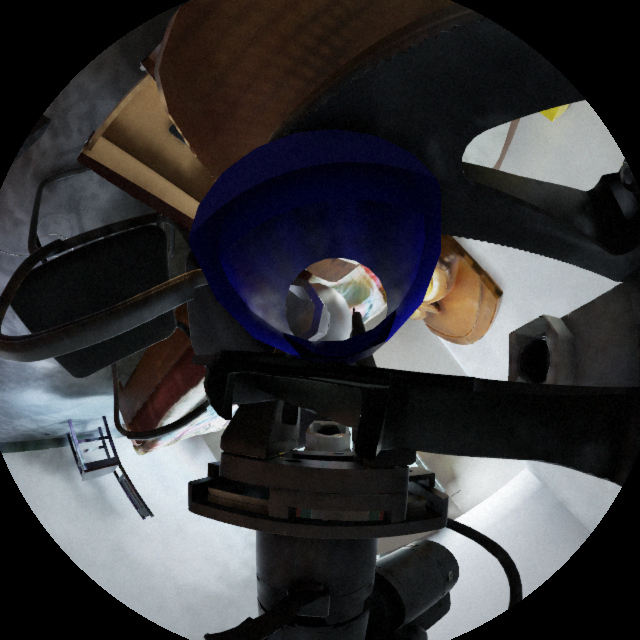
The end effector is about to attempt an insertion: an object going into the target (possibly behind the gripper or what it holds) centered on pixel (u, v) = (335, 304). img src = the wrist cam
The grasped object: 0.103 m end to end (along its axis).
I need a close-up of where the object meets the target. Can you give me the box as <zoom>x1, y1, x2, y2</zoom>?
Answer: <zoom>170, 130, 480, 440</zoom>
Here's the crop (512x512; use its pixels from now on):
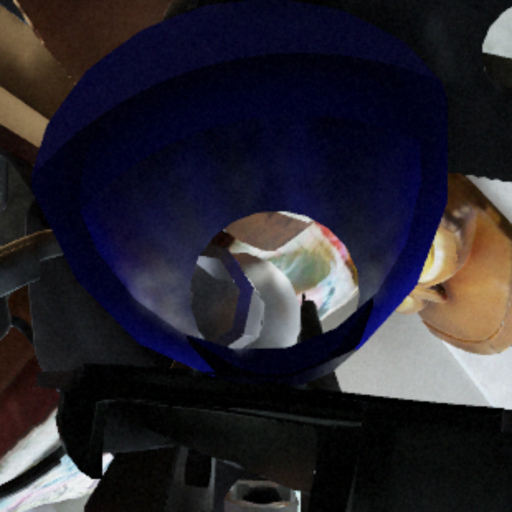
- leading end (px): (191, 300)
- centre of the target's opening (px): (273, 288)
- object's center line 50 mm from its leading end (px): (246, 321)
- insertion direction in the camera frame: [-0.12, -0.22, -0.97]
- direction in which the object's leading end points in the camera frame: [-0.12, -0.07, -0.99]
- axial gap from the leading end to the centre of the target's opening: 7.2 mm
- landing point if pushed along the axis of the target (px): (172, 280)
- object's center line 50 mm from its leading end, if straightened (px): (246, 353)
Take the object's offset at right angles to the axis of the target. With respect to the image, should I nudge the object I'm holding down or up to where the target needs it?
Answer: down
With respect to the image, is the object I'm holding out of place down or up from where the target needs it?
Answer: up
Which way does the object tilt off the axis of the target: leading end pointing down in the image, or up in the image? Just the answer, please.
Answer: down
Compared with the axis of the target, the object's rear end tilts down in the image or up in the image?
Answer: up
